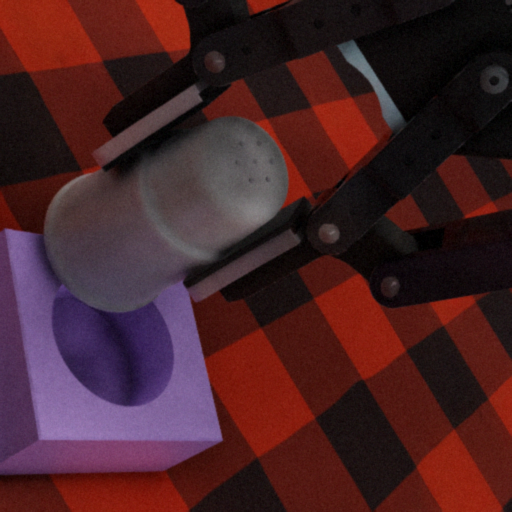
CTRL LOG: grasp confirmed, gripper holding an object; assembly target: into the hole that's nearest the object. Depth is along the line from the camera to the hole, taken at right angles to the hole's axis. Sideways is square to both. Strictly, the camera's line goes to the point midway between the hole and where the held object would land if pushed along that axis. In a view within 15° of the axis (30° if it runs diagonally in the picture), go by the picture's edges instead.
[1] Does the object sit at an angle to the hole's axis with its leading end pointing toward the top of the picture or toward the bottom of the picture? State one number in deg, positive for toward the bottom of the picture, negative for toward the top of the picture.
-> -5
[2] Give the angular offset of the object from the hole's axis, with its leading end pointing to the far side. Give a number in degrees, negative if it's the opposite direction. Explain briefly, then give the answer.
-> Leading end at (108, 243)
50 mm back along its center line: (203, 190)
If it were straight, that would be at (217, 161)
The difference has a component of 24.0 px to the near side
At about 2.2 px/mm, that's 24.0 / 2.2 = 10.9 mm
Its back end leans asin(10.9 / 50) = 13° that way, so its leading end points to the far side
=> 13
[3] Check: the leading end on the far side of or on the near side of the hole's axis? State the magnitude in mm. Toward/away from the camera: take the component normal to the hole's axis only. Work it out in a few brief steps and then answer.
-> Leading end at (108, 243), hole at (115, 336)
Gap along the axis ≈ 6.2 mm
Pushed straight in, it lands at (95, 252)
Its miss has a component of 32.7 px to the far side
Scale that way ≈ 2.36 px/mm
Offset = 32.7 / 2.36 = 13.9 mm
=> Far side, 13.9 mm
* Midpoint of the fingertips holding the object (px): (149, 224)
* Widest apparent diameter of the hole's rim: 149 px
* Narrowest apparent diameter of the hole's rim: 107 px
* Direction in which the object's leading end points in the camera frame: [-0.61, 0.27, 0.75]
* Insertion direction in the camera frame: [-0.68, 0.44, 0.59]
